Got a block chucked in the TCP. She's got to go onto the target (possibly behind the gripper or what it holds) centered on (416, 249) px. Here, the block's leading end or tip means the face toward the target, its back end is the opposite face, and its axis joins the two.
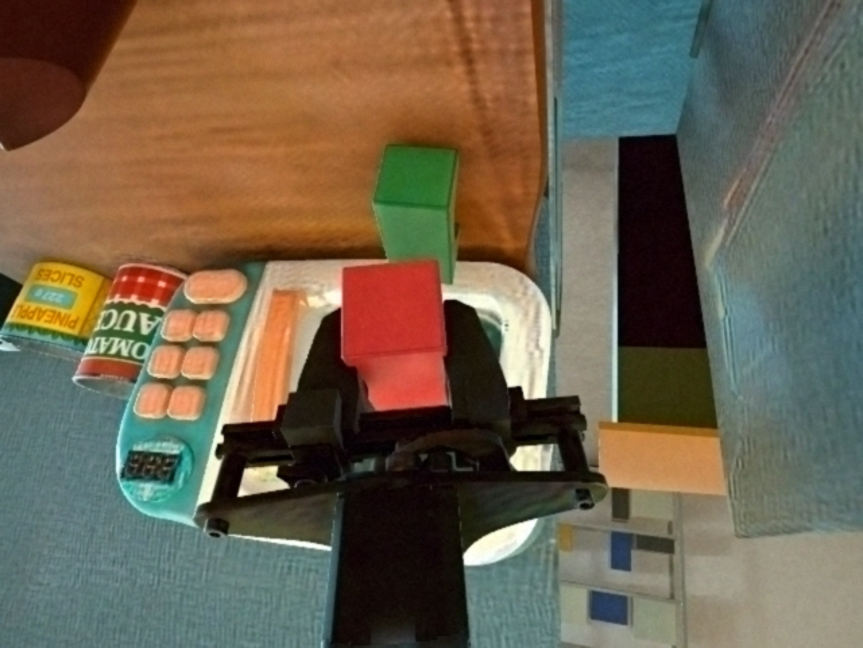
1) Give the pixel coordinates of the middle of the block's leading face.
[400, 304]
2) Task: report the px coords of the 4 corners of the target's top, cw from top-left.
[370, 202], [449, 208], [453, 286], [391, 280]
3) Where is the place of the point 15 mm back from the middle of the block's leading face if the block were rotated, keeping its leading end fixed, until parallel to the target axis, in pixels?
[393, 343]
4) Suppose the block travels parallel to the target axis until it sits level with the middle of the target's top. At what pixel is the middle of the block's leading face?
[417, 214]
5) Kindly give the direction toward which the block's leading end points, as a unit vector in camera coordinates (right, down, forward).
[-0.07, -0.91, 0.40]
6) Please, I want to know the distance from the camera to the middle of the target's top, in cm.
22.5 cm
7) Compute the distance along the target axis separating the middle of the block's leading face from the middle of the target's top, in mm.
39
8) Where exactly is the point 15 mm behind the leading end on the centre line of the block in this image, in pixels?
[403, 344]
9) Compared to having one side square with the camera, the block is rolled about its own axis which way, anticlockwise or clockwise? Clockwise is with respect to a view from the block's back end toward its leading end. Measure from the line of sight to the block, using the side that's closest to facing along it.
anticlockwise
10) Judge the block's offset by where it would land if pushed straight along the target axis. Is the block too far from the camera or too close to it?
Too close to the camera, by 25 mm.
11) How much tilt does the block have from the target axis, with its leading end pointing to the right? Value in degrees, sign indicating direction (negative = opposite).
-12
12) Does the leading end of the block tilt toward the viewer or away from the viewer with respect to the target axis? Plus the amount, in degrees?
2° away
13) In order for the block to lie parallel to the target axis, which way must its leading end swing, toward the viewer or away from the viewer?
toward
